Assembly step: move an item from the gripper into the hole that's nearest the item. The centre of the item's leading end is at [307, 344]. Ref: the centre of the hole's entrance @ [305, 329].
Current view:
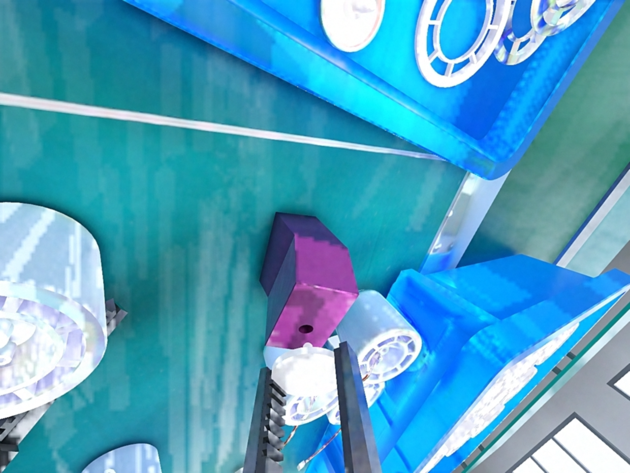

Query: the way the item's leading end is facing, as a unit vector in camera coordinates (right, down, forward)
[-0.05, -0.54, 0.84]
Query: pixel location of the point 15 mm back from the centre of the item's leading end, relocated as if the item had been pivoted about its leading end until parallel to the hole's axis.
[309, 375]
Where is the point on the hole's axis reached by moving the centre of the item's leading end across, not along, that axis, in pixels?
[306, 346]
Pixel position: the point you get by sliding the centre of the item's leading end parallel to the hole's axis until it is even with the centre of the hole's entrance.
[306, 326]
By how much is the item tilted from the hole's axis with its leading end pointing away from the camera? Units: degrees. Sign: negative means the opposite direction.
6
